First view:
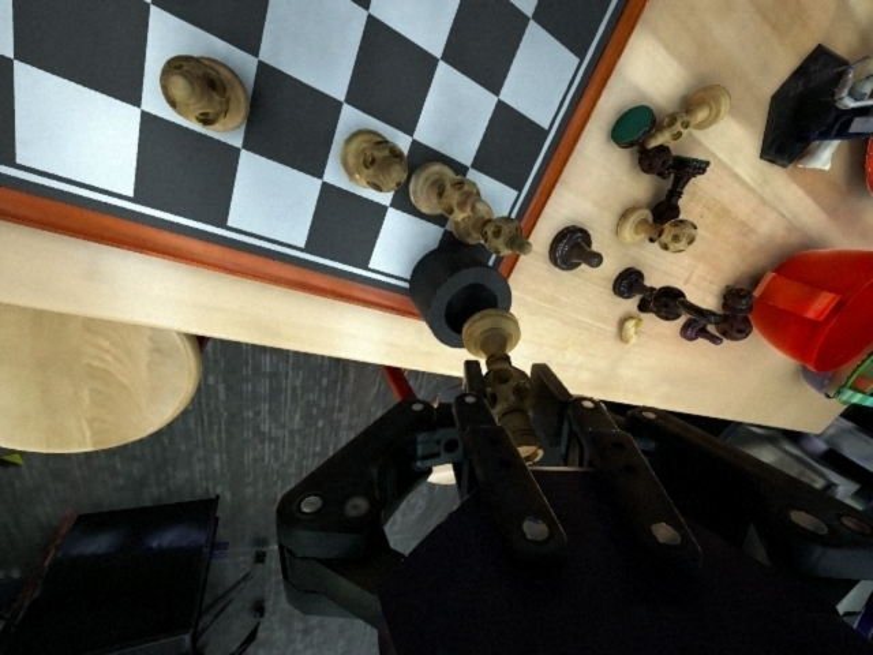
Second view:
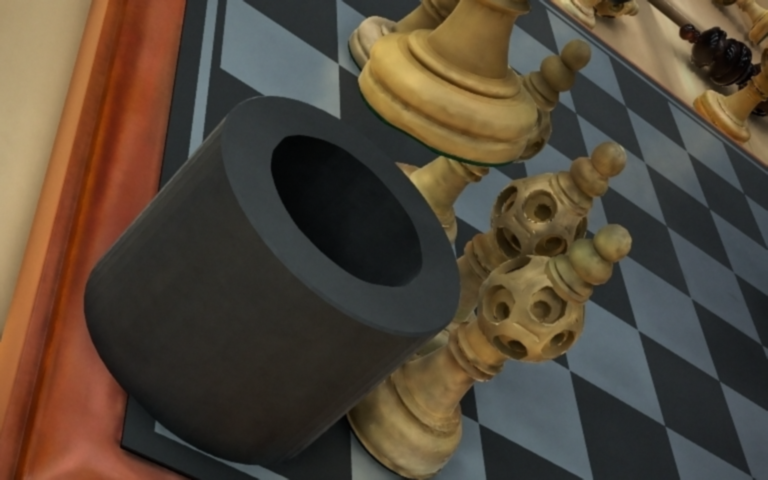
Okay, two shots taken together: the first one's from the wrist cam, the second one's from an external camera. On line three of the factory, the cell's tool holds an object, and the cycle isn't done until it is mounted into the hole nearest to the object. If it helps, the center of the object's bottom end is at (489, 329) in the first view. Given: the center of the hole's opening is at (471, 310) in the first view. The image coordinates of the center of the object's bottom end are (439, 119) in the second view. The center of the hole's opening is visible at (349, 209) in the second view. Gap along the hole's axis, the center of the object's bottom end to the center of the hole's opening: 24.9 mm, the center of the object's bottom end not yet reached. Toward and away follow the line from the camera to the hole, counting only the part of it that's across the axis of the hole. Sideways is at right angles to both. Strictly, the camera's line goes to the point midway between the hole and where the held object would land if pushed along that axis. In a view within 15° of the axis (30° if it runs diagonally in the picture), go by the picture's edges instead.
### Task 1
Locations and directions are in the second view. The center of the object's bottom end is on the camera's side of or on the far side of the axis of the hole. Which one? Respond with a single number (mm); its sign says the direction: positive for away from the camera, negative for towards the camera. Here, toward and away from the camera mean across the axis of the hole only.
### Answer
0.7
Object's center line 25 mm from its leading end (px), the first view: (498, 362)
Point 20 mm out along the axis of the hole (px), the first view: (486, 325)
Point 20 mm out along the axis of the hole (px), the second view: (420, 139)
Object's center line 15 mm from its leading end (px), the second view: (474, 43)
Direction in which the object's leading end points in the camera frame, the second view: [-0.37, 0.81, 0.46]
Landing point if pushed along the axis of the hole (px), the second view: (350, 207)
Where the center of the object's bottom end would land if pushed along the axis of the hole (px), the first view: (471, 309)
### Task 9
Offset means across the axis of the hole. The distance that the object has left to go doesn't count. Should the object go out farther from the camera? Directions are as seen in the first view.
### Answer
Yes
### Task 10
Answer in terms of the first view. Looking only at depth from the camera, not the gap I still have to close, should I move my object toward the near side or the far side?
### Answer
Toward the far side.
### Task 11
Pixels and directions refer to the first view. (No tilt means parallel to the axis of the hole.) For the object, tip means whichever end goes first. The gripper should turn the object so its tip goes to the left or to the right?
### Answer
So the tip goes to the left.
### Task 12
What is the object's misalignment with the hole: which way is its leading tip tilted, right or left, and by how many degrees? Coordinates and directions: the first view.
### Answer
Right, 19 degrees
